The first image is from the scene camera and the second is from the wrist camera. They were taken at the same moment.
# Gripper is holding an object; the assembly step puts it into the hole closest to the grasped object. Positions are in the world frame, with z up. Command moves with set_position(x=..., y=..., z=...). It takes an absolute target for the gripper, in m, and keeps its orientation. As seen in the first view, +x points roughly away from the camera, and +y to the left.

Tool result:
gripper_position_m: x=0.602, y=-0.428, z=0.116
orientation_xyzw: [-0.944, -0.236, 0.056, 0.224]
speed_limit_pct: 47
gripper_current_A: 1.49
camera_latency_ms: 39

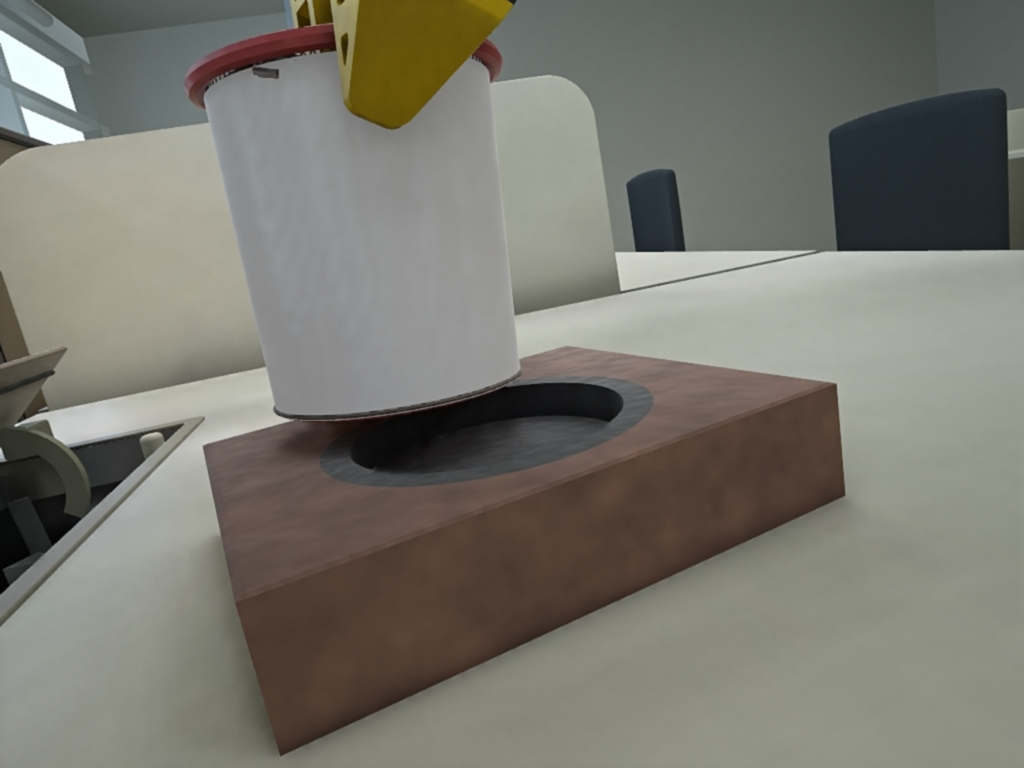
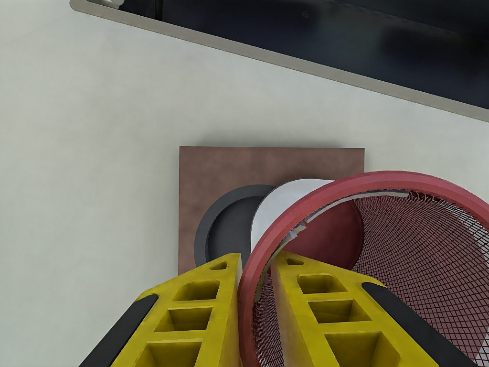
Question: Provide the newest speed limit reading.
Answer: 47%

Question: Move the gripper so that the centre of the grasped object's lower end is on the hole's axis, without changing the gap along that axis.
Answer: set_position(x=0.578, y=-0.454, z=0.116)

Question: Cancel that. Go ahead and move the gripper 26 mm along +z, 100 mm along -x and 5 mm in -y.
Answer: set_position(x=0.502, y=-0.433, z=0.142)
